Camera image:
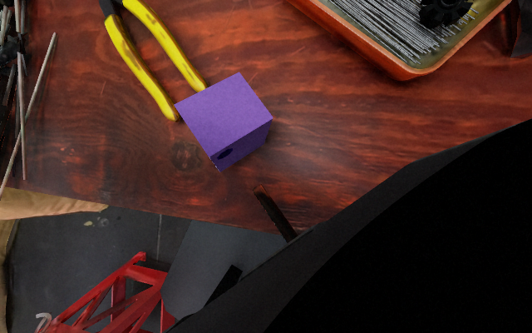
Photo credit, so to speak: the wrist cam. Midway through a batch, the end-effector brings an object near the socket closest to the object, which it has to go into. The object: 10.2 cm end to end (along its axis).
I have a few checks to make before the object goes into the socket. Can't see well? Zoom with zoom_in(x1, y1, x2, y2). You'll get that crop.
zoom_in(180, 130, 300, 250)
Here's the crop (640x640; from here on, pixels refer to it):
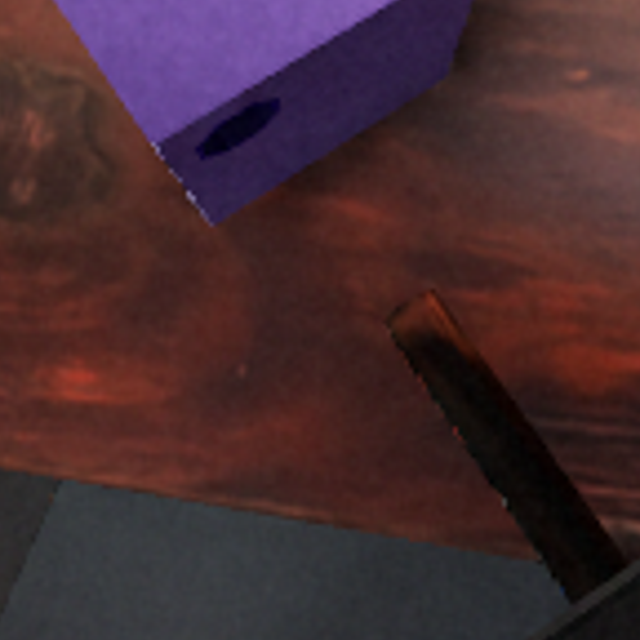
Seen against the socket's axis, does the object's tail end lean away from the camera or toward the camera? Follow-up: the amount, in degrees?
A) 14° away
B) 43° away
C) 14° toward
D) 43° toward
C
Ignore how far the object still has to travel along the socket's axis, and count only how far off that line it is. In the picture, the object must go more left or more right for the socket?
More left
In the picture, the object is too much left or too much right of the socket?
Too much right
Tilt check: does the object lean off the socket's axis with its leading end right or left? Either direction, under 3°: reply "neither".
neither
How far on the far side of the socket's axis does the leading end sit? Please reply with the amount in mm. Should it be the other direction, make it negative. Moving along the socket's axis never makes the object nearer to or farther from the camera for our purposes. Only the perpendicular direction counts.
7.2
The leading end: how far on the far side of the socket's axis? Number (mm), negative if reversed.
7.2
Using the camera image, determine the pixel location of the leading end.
(409, 308)
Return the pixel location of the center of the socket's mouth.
(239, 128)
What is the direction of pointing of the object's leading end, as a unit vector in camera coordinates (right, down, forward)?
[-0.57, -0.75, 0.34]
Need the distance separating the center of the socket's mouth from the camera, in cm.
10.8 cm
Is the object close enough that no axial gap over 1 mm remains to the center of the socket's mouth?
no
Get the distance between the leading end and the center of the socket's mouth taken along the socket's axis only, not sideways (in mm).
27.7 mm
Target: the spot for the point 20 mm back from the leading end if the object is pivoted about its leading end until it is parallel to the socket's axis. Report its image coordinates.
(506, 448)
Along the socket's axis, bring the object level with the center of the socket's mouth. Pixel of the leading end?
(280, 123)
